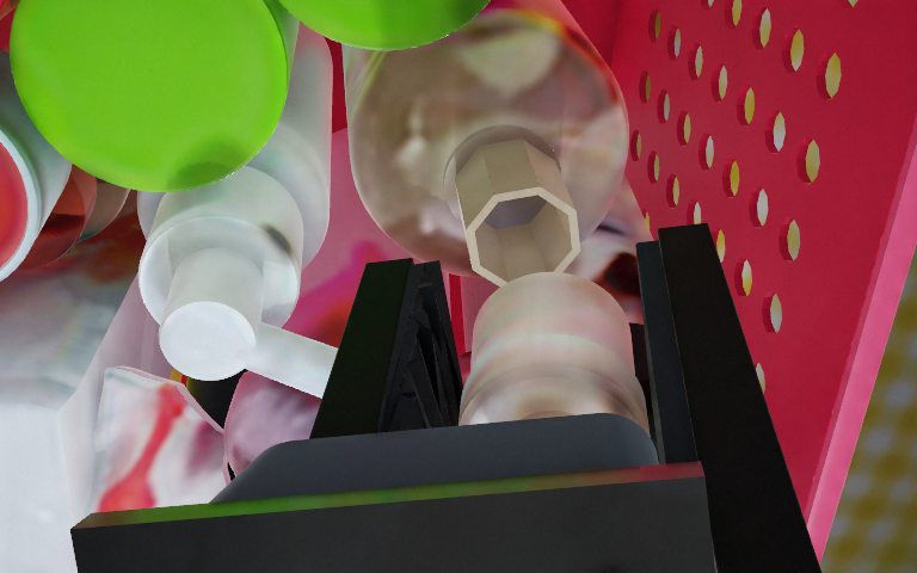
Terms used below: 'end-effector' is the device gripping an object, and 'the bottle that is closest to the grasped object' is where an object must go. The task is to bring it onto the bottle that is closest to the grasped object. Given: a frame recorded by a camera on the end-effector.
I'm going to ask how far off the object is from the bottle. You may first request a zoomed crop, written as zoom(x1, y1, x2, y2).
zoom(310, 70, 710, 470)
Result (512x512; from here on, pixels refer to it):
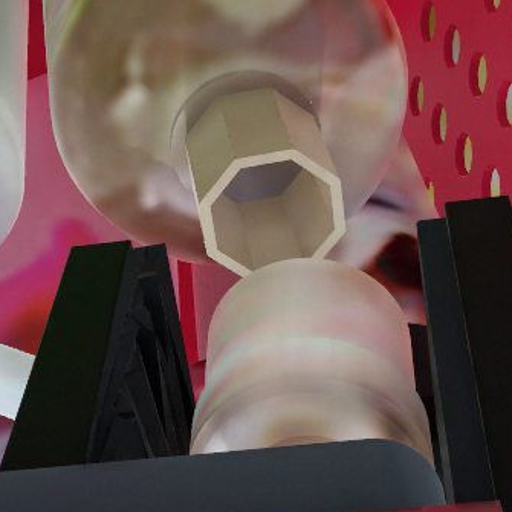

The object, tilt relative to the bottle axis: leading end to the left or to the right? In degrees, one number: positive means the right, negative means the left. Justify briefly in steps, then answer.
Leading end at [308, 346]
10 mm back along its center line: [306, 395]
If it were straight, that would be at [323, 394]
The difference has a component of 16.4 px to the left
At about 9.06 px/mm, that's 16.4 / 9.06 = 1.8 mm
Its back end leans asin(1.8 / 10) = 10° that way, so its leading end points to the right
Answer: 10

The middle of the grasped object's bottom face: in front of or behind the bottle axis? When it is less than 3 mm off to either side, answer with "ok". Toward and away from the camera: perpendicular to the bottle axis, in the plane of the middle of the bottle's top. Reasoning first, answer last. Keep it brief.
Leading end at [308, 346], bottle at [273, 218]
Gap along the axis ≈ 25.6 mm
Pushed straight on, it lands at [276, 243]
Its miss has a component of 24.6 px away from the viewer
Scale that way ≈ 6.63 px/mm
Offset = 24.6 / 6.63 = 3.7 mm
Answer: behind
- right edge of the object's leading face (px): [408, 325]
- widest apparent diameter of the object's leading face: 203 px
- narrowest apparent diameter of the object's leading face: 170 px
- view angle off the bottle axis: 28°
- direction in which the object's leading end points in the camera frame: [0.10, -0.49, 0.86]
